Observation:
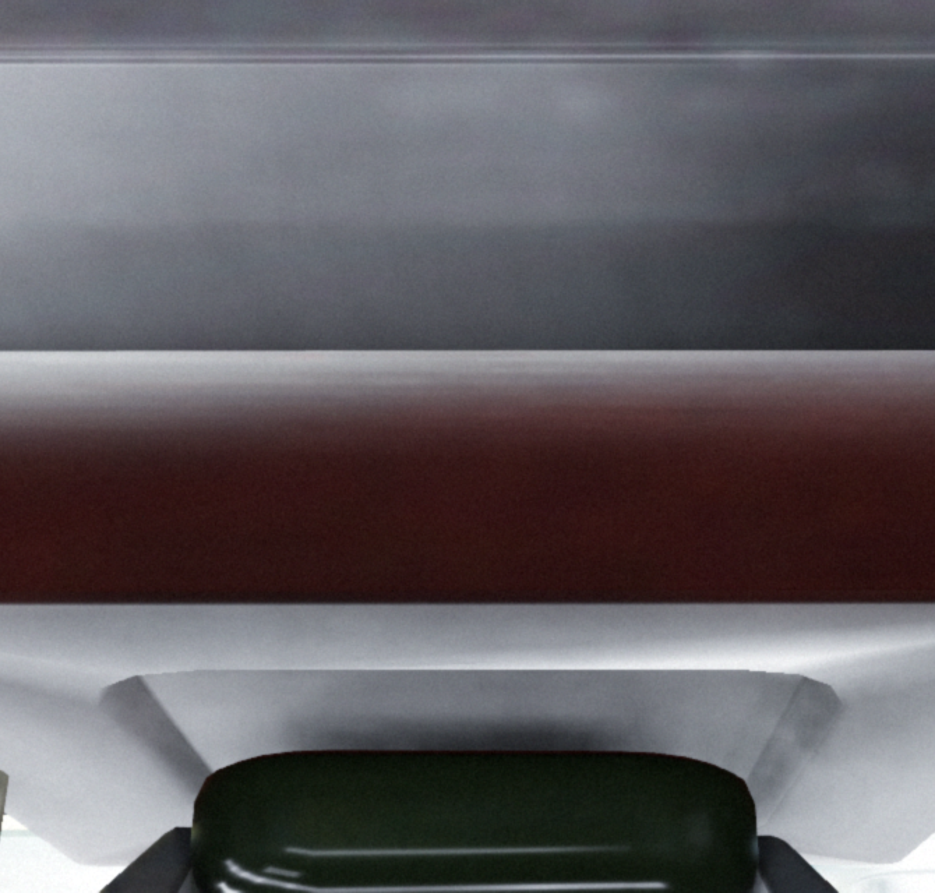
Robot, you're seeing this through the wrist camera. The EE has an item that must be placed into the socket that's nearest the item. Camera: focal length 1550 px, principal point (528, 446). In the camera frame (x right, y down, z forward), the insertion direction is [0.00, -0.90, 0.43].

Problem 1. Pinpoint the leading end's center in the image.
(481, 813)

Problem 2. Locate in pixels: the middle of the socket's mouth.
(478, 773)

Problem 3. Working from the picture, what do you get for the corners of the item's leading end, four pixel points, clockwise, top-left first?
(177, 743), (767, 745), (697, 863), (276, 861)

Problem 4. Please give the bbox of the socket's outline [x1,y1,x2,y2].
[65, 669, 867, 842]

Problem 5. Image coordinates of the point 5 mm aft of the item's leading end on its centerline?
(480, 878)

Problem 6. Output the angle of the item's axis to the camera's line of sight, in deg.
79°

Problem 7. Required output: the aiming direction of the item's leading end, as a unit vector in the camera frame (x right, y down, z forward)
[0.00, -0.91, 0.42]

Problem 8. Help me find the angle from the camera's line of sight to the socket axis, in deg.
77°

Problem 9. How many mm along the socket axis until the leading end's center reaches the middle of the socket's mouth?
1.6 mm

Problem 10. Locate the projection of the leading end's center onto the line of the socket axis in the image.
(478, 795)

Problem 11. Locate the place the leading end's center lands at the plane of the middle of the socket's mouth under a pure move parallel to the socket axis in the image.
(481, 792)

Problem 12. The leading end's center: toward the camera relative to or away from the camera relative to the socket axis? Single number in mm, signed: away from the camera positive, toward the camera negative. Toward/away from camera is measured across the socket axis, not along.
+6.2

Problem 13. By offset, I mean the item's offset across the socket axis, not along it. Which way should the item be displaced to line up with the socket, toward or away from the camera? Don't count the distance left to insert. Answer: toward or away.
toward

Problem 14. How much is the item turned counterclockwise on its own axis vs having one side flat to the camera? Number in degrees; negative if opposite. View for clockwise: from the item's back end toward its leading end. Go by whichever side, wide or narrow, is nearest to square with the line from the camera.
+2

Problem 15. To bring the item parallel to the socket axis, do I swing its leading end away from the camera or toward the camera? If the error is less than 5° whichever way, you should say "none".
none

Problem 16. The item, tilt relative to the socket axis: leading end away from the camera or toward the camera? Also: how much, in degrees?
Toward, 1°

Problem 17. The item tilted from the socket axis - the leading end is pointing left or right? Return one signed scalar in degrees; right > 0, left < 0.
0

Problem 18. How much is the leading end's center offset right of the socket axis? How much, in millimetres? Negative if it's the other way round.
+0.2
